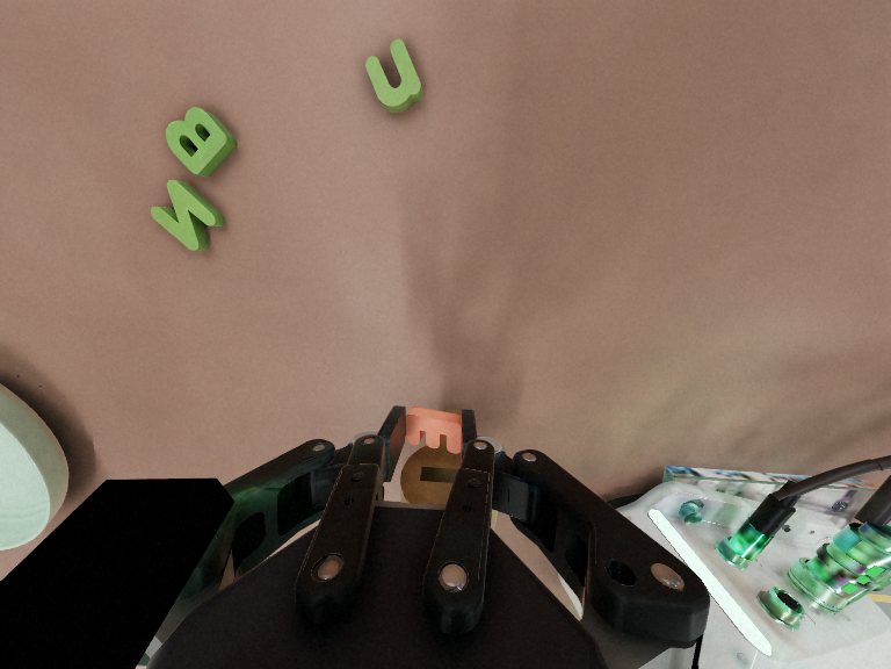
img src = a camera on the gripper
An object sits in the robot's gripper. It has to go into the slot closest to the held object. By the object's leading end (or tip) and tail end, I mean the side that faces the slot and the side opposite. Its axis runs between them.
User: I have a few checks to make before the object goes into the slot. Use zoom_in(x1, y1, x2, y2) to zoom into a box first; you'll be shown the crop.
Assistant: zoom_in(340, 380, 490, 530)
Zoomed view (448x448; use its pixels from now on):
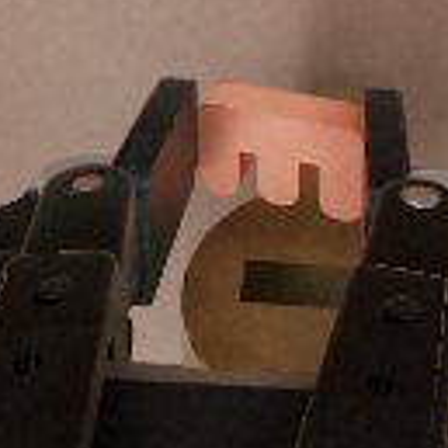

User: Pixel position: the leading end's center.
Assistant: [283, 194]

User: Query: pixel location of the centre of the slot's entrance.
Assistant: [332, 286]

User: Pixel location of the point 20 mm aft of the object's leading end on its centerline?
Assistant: [287, 106]

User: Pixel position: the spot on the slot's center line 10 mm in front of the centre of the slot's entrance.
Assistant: [335, 243]

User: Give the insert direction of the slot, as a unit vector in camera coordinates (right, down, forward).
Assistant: [-0.06, 0.94, 0.33]

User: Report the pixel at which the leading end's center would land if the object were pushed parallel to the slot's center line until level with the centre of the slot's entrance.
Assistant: [280, 246]

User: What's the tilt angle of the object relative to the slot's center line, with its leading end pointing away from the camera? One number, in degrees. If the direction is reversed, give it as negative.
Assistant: 1

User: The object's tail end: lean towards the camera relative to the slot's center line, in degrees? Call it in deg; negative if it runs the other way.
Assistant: 1

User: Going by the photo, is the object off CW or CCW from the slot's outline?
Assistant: It's off 12° CW.

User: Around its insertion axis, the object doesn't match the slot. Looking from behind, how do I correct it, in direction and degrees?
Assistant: Counter-clockwise by 12°

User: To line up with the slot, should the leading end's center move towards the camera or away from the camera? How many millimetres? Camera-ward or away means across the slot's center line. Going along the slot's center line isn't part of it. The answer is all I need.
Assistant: Towards, 8.8 mm

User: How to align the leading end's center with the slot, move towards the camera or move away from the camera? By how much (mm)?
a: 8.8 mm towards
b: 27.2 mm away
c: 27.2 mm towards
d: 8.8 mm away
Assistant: a

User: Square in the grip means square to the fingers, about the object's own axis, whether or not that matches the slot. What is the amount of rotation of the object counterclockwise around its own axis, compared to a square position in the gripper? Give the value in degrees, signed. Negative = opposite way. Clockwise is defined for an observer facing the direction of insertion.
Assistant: -12

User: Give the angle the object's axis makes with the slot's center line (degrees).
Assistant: 1°
